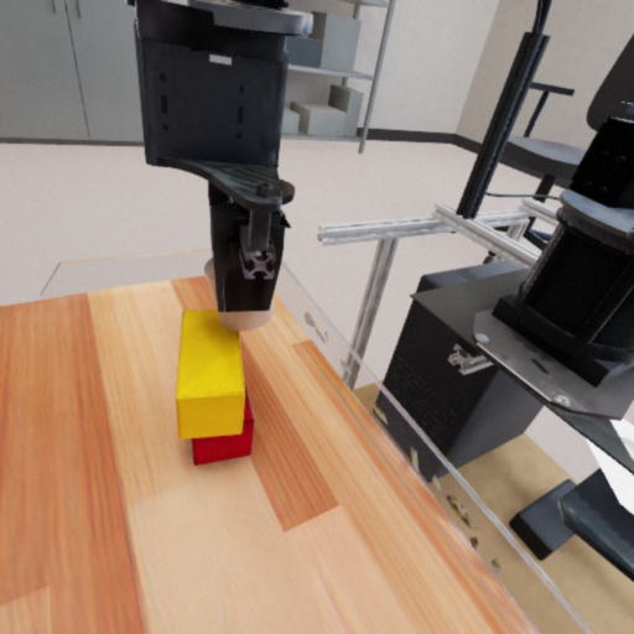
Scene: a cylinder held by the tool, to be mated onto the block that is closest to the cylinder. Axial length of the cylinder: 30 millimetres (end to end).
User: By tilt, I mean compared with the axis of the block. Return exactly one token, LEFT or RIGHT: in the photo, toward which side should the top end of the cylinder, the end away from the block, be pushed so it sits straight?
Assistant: RIGHT
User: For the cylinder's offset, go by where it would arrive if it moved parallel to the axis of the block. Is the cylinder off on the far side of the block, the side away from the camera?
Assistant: Yes
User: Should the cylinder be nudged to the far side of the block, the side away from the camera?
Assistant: No
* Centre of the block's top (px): [210, 346]
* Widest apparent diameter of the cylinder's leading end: 56 px
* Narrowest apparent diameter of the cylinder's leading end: 33 px
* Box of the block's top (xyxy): [174, 308, 246, 396]
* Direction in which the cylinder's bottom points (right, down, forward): [0.07, 0.77, 0.64]
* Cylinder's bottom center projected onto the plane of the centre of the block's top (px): [246, 319]
